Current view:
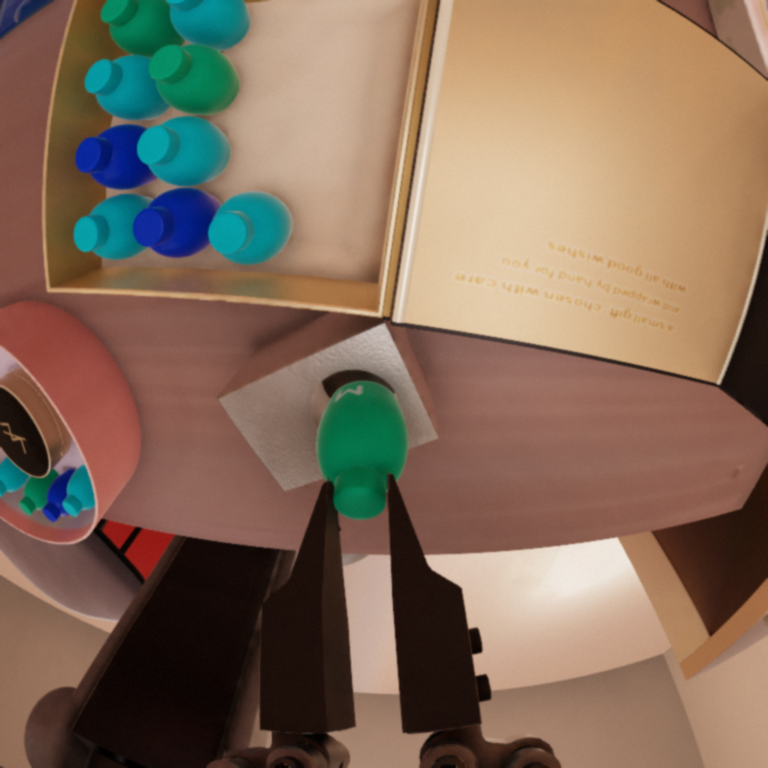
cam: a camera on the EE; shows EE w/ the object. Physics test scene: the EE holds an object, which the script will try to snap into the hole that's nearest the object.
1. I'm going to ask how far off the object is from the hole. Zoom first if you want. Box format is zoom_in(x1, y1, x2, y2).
zoom_in(250, 280, 470, 500)
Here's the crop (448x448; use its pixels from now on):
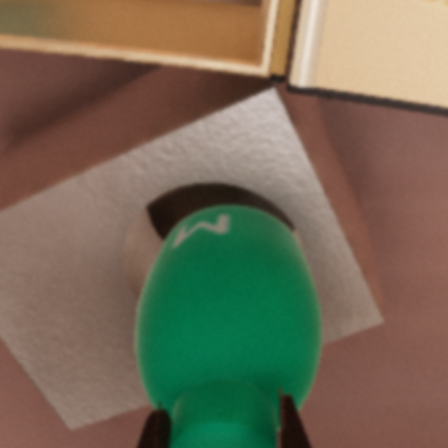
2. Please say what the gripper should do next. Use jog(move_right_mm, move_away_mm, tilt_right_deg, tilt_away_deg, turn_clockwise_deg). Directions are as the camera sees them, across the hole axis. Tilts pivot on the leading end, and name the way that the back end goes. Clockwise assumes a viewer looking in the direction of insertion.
jog(-3.0, 2.6, -2, -5, 0)
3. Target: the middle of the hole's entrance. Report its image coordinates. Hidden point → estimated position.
(213, 266)
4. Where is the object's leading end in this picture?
(232, 262)
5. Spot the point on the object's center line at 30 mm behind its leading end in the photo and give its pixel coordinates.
(225, 394)
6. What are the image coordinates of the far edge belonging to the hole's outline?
(204, 339)
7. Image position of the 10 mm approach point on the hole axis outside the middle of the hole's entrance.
(208, 298)
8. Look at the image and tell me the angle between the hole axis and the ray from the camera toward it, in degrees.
31 deg
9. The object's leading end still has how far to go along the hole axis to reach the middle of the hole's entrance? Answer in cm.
0.23 cm
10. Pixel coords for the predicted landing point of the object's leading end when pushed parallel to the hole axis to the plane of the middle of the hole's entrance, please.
(232, 254)
